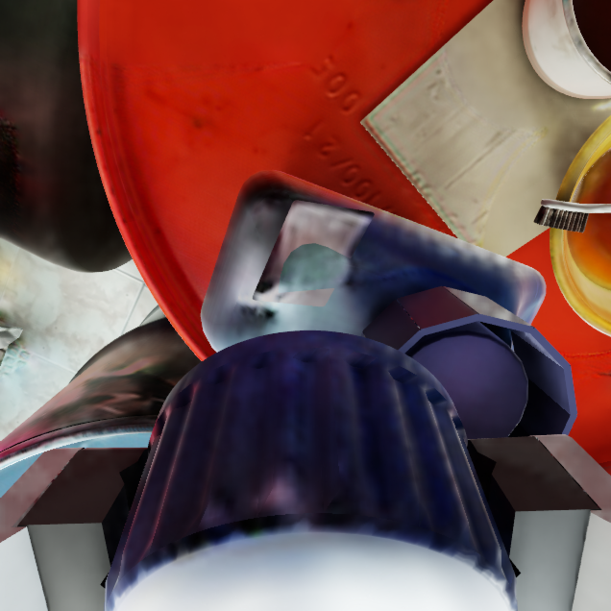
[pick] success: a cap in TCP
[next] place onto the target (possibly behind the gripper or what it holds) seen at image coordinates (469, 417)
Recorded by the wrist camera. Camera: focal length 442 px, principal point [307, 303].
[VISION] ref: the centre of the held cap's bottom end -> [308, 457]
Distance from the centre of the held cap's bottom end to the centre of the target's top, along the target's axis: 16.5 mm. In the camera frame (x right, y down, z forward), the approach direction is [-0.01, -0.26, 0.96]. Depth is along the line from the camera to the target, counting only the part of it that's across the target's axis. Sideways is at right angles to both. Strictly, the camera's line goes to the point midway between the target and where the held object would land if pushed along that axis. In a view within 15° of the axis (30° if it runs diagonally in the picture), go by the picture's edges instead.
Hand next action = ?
Tilt the cap's tail end 5° right and 14° to the near side, pivoting on its leading end. Move the cap 29 mm right and 14 mm to the far side. Then slide it straight on.
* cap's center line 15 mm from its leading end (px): [310, 548]
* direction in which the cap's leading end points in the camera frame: [-0.01, -0.50, 0.87]
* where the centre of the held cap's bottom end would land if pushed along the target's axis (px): [307, 406]
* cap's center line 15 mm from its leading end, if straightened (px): [309, 527]
